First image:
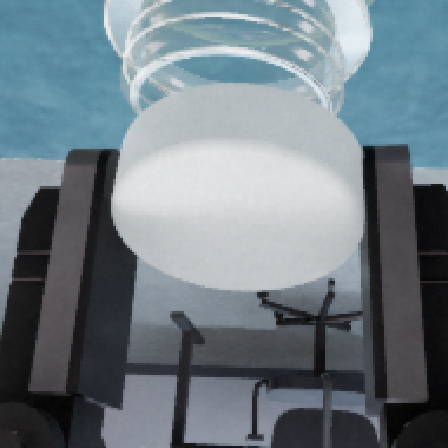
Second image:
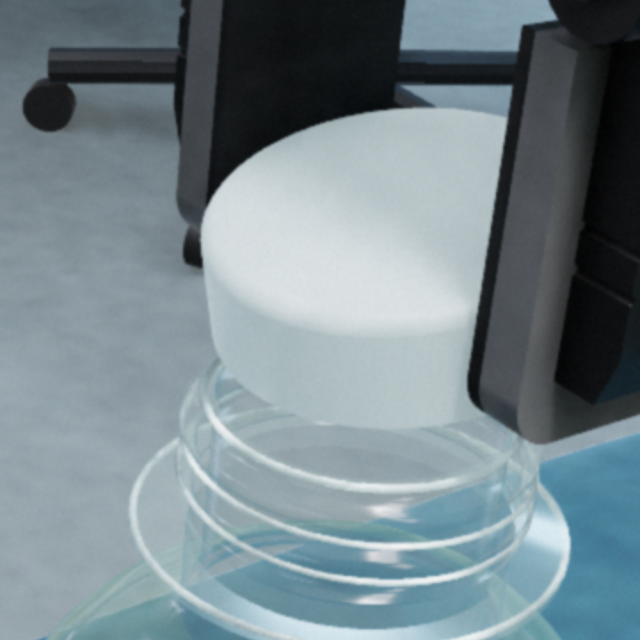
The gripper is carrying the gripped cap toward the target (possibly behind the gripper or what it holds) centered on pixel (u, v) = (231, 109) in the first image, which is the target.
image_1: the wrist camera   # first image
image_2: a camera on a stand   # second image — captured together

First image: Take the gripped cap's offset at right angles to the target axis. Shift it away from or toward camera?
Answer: Toward
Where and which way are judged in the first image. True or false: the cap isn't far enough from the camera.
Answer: False
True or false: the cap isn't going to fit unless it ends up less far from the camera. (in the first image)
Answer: True
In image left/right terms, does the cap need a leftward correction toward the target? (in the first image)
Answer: Yes
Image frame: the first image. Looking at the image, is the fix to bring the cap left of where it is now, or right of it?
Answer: The fix is to bring it left.
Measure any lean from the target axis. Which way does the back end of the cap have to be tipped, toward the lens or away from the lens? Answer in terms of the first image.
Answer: Away from the lens
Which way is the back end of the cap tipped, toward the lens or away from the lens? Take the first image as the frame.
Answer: Toward the lens
